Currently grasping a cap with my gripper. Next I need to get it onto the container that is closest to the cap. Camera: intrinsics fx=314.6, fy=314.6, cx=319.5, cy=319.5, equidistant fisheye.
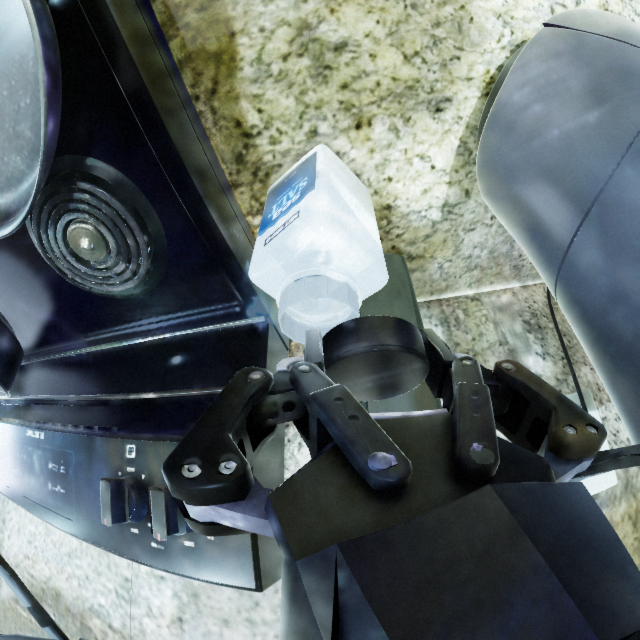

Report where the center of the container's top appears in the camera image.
[319, 323]
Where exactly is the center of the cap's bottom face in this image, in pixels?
[371, 347]
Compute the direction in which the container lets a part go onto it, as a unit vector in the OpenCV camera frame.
[-0.01, -0.78, 0.62]
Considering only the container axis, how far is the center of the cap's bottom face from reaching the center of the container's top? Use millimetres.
25.5 mm
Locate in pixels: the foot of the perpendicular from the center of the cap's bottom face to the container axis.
[319, 360]
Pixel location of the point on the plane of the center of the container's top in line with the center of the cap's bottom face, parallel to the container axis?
[366, 310]
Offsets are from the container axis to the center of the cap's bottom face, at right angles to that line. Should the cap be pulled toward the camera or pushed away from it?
pushed
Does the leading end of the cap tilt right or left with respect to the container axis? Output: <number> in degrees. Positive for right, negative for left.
0
